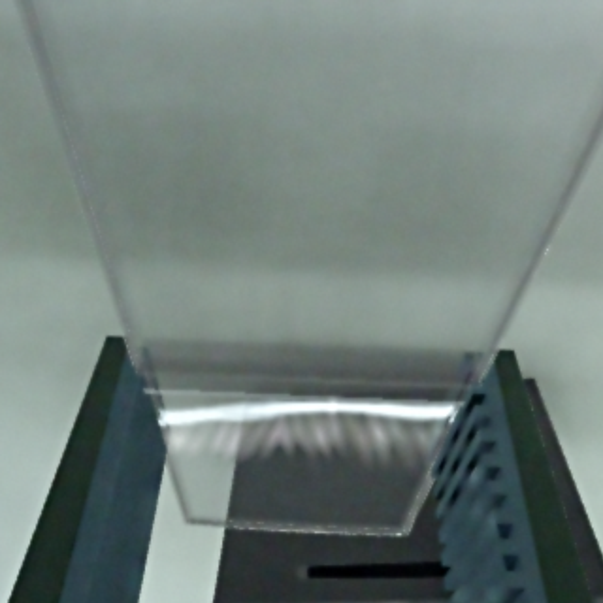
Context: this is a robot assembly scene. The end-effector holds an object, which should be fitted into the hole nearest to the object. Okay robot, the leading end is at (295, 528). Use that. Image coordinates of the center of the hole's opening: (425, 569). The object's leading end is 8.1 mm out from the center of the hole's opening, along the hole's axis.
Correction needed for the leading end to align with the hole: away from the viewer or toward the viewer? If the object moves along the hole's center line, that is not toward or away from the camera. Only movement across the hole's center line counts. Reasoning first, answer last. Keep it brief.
Leading end at (295, 528), hole at (425, 569)
Gap along the axis ≈ 8.1 mm
Pushed straight in, it lands at (300, 548)
Its miss has a component of 33.6 px away from the viewer
Scale that way ≈ 3.74 px/mm
Offset = 33.6 / 3.74 = 9.0 mm
Answer: toward
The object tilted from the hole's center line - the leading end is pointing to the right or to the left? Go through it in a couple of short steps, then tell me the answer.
Leading end at (295, 528)
50 mm back along its center line: (305, 397)
If it were straight, that would be at (248, 352)
The difference has a component of 54.4 px to the right
At about 6.28 px/mm, that's 54.4 / 6.28 = 8.7 mm
Its rear end leans asin(8.7 / 50) = 10° that way, so its leading end points to the left
Answer: left
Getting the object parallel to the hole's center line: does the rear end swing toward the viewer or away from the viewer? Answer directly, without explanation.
away
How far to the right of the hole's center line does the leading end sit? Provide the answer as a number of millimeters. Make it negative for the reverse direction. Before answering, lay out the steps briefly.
Leading end at (295, 528), hole at (425, 569)
Gap along the axis ≈ 8.1 mm
Pushed straight in, it lands at (300, 548)
Its miss has a component of 121.2 px to the left
Scale that way ≈ 4.38 px/mm
Offset = 121.2 / 4.38 = 27.7 mm
Answer: -27.7
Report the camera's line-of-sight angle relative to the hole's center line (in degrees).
31 degrees
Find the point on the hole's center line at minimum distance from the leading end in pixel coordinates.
(425, 549)
